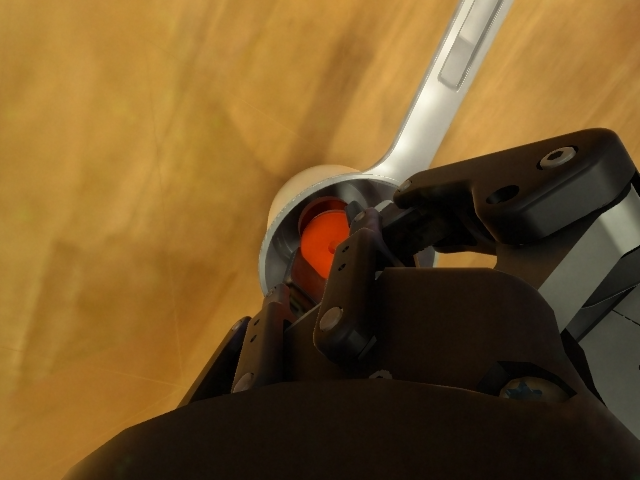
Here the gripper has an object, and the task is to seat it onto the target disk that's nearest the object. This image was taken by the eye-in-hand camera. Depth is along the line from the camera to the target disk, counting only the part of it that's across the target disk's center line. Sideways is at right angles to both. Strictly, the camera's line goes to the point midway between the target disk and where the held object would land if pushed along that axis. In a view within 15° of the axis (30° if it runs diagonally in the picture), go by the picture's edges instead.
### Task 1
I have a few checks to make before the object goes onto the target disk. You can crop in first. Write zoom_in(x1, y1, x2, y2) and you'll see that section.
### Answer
zoom_in(270, 180, 390, 300)
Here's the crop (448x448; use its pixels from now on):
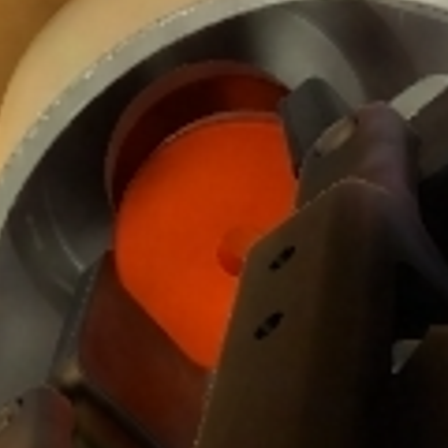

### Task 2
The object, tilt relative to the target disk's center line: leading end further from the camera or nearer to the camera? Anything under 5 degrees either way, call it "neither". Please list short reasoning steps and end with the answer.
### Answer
Leading end at [248, 234]
10 mm back along its center line: [243, 252]
If it were straight, that would be at [266, 263]
The difference has a component of 19.7 px nearer to the camera
At about 6.27 px/mm, that's 19.7 / 6.27 = 3.1 mm
Its tail end leans asin(3.1 / 10) = 18° that way, so its leading end points further from the camera
Answer: further

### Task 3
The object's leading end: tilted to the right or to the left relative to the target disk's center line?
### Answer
right
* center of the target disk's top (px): [225, 186]
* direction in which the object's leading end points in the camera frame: [0.13, -0.24, 0.96]
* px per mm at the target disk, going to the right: 6.2
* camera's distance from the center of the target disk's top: 17.2 cm
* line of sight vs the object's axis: 15 degrees
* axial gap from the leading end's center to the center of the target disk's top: 18.2 mm
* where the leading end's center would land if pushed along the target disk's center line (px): [220, 187]
